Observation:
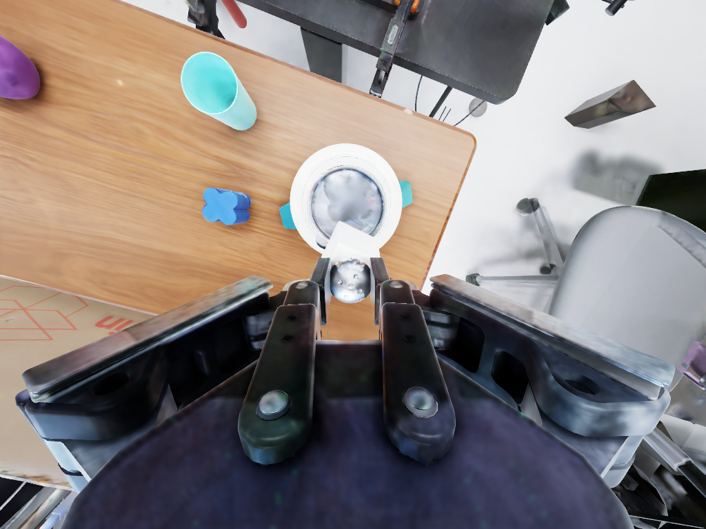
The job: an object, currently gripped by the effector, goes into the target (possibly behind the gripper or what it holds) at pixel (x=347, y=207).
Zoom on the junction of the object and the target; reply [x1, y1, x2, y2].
[240, 90, 520, 370]
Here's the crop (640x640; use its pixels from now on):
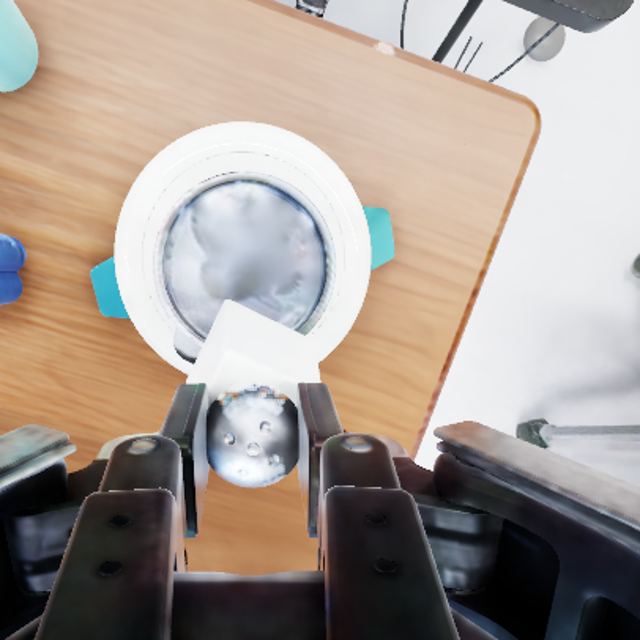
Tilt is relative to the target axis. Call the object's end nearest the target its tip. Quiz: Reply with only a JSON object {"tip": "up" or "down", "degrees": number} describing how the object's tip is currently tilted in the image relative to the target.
{"tip": "up", "degrees": 7}
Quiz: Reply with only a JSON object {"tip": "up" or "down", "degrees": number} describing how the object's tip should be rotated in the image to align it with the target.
{"tip": "down", "degrees": 7}
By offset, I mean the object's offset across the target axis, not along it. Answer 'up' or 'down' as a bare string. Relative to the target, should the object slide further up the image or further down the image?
up
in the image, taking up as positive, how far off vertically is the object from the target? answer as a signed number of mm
-32.8 mm
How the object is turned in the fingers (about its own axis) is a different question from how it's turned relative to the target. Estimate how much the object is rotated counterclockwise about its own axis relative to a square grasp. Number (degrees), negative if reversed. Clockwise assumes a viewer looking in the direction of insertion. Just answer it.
-26
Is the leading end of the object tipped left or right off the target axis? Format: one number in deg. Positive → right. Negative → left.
+1
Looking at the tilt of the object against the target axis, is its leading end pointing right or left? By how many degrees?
1° right
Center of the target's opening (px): [245, 268]
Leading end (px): [249, 362]
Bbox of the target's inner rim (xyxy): [162, 181, 326, 350]
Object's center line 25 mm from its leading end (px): [250, 383]
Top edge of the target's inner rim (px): [244, 181]
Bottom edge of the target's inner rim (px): [245, 350]
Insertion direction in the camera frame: [-0.04, -0.22, 0.97]
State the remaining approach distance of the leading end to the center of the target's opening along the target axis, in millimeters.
Unclear from nearly end-on: roughly 0 to 6 mm. A side view would settle it.
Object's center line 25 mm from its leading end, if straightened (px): [251, 374]
